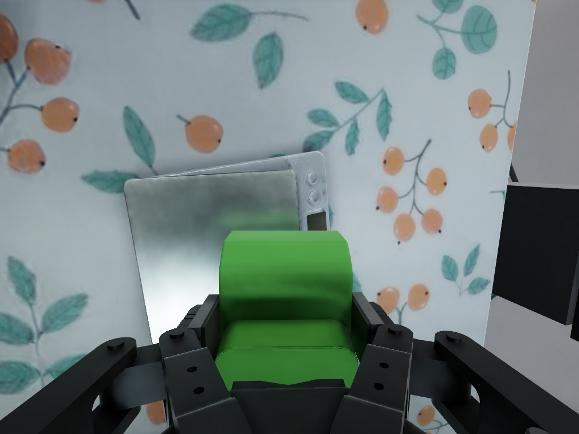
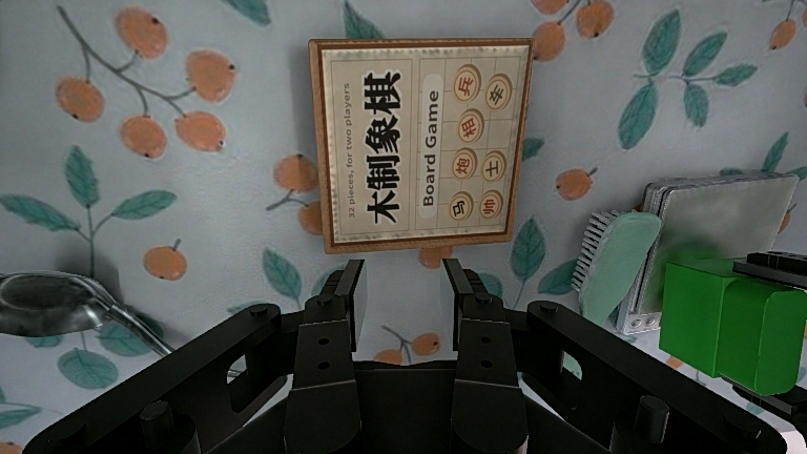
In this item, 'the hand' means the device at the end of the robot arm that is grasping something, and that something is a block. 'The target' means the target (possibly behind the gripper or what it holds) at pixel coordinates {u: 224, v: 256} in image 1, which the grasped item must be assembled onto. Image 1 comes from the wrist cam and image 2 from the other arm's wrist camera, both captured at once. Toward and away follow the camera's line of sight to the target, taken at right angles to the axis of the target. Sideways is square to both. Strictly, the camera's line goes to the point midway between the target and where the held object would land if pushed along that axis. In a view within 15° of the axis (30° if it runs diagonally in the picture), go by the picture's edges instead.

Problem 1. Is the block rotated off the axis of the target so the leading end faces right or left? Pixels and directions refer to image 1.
Right

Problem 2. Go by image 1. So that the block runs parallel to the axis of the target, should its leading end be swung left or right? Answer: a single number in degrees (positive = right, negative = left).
-13

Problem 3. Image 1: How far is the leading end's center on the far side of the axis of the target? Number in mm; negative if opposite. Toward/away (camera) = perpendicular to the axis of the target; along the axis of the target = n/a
26.6

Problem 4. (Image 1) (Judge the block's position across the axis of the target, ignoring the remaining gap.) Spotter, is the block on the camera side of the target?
No

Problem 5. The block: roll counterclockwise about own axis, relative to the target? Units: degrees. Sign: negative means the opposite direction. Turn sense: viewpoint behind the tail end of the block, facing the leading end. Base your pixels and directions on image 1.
-5

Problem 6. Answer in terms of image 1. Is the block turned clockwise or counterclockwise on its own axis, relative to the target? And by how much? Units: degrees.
5 degrees clockwise
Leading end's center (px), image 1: (285, 281)
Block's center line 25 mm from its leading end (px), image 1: (285, 300)
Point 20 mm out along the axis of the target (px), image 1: (227, 266)
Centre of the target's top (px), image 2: (716, 248)
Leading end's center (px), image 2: (701, 302)
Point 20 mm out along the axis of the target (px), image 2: (745, 261)
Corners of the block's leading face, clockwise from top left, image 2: (666, 261), (745, 256), (734, 341), (658, 348)
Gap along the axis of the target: 14.5 mm
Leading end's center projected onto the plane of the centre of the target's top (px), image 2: (683, 291)
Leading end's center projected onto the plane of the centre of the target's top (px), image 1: (279, 273)

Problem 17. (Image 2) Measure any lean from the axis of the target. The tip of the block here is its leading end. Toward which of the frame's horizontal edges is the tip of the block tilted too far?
Toward the bottom edge

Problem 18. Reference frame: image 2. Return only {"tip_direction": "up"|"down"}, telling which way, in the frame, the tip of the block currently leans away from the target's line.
{"tip_direction": "down"}
